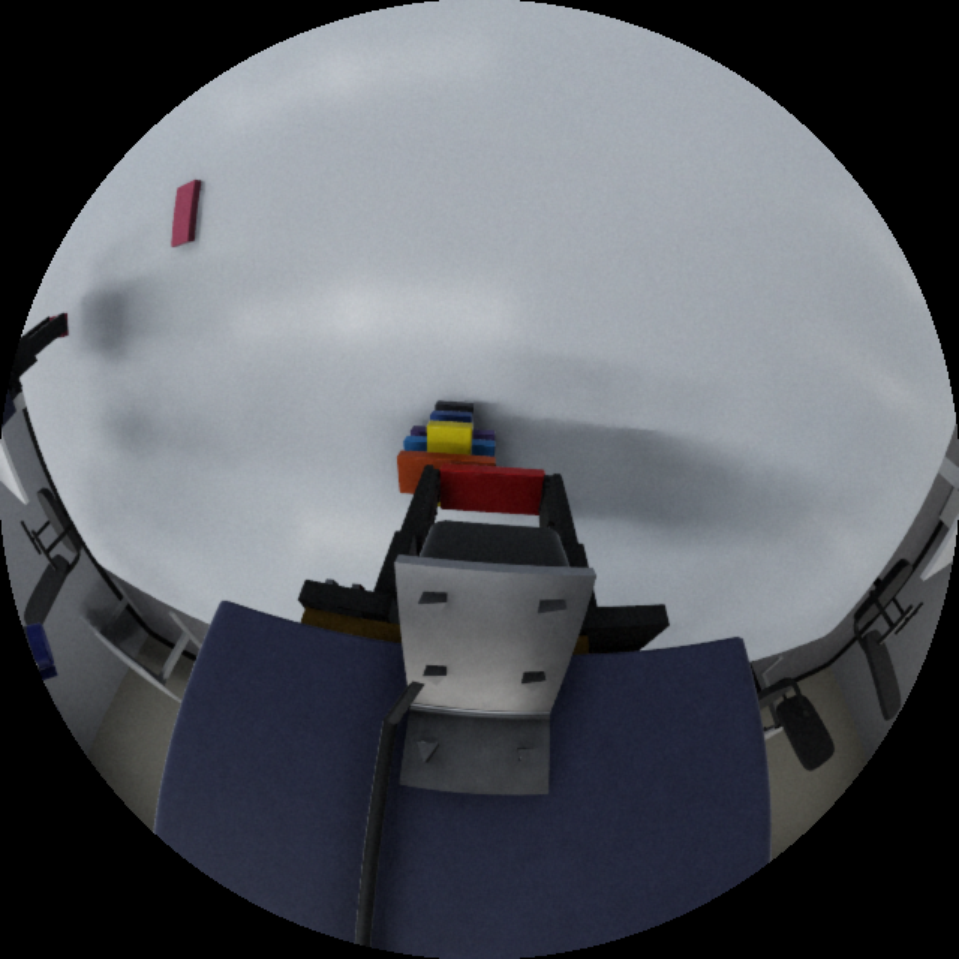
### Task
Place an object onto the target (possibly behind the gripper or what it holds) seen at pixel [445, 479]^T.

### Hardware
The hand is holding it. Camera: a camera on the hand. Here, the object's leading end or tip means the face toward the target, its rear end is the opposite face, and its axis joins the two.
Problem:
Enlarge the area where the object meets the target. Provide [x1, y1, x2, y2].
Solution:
[380, 300, 700, 620]
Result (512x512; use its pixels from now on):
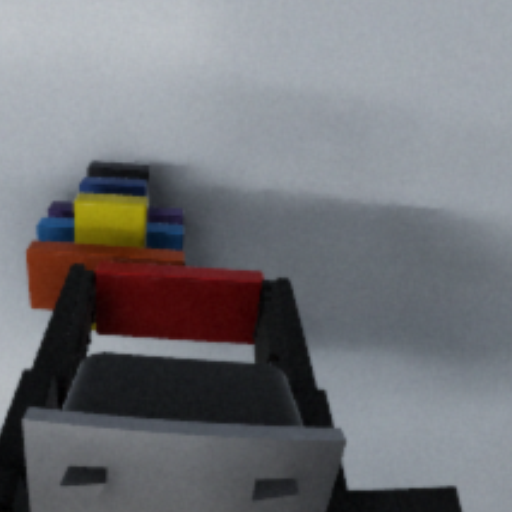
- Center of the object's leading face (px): x=178, y=296
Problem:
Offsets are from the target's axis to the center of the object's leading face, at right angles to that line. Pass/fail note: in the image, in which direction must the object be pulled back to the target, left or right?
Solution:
Left
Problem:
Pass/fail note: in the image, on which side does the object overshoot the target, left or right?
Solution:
Right
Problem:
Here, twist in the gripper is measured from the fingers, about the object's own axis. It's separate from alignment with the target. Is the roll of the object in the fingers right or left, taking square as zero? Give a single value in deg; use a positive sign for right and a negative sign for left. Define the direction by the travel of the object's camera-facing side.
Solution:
-1
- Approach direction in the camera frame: [0.05, -0.53, 0.85]
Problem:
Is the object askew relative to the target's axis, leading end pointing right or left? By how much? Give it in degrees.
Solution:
0°
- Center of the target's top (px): x=103, y=287
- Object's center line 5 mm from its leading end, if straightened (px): x=178, y=307
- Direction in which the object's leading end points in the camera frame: [0.06, -0.51, 0.86]
